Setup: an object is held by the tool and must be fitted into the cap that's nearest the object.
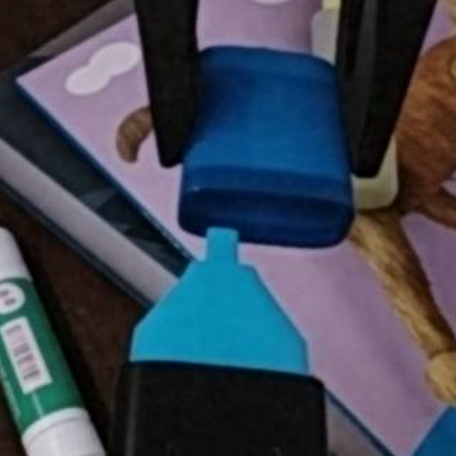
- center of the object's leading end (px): (222, 228)
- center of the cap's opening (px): (265, 219)
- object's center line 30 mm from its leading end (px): (217, 421)
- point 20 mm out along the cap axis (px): (267, 336)
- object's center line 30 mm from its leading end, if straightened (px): (218, 420)
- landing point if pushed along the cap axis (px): (222, 211)
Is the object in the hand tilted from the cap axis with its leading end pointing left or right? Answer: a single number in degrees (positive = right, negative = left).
0
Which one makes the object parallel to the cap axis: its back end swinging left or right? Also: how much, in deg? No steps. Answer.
0°
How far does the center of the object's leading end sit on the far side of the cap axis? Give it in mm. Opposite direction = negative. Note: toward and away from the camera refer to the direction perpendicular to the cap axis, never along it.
-2.1
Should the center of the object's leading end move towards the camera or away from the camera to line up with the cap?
away
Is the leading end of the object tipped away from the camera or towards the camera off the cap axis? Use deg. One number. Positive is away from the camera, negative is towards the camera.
-1
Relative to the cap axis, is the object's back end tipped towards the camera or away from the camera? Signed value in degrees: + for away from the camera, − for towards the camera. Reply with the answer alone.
1
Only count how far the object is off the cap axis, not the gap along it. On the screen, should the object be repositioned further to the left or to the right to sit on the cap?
It should be repositioned further to the right.
